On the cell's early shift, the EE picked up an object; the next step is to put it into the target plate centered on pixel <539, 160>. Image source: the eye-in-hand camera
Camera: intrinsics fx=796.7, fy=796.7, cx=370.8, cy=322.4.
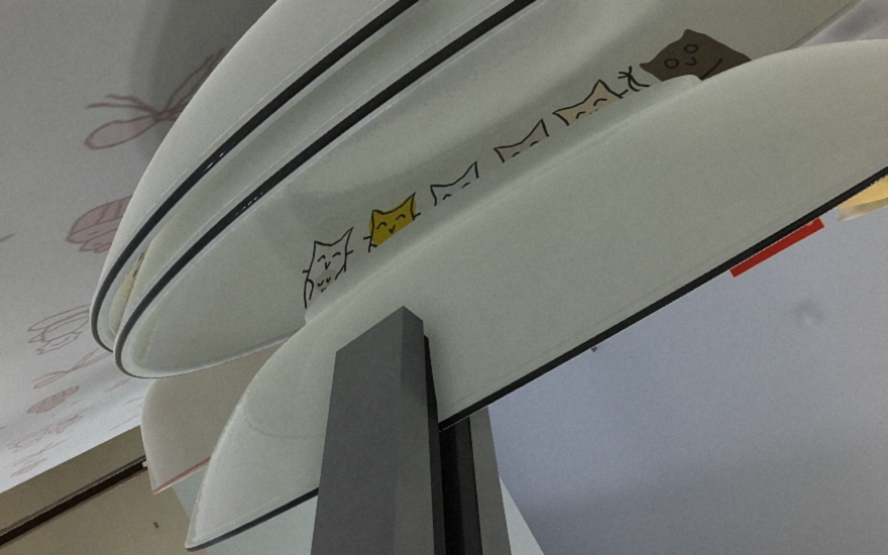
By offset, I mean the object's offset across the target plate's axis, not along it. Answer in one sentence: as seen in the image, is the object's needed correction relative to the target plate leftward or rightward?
Its needed correction is rightward.
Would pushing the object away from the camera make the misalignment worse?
Yes
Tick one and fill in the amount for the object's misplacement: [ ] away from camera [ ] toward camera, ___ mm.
Away from camera, 15.0 mm
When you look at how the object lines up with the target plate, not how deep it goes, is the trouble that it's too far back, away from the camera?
Yes
